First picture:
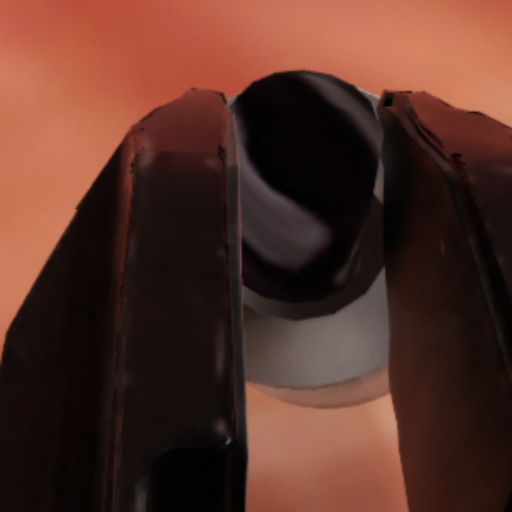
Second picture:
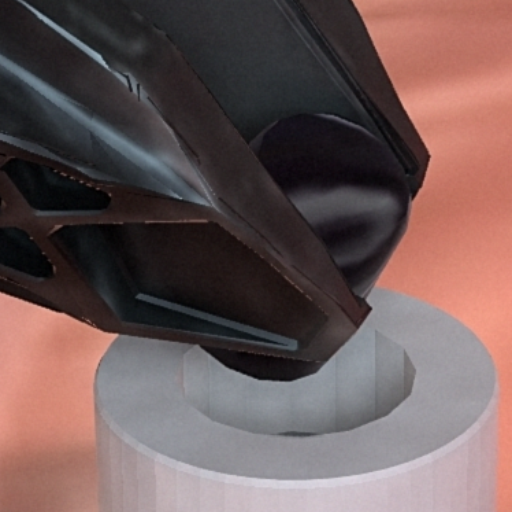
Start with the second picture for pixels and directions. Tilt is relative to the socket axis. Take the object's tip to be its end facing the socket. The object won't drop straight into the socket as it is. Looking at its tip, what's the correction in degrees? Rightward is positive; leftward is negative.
+21°
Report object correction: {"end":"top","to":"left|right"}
{"end":"top","to":"left"}
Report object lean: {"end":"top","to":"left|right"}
{"end":"top","to":"right"}
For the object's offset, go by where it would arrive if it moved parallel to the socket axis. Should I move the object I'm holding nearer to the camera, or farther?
I should move it nearer.
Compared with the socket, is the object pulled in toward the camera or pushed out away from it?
Pushed out
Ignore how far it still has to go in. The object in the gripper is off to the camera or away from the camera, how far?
Away from the camera, 1.0 mm.
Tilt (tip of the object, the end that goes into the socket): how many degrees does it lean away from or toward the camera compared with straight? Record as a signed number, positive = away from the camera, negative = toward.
20°
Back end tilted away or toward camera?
toward
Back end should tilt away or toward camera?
away
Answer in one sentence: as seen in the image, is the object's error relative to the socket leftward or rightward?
Its error is leftward.
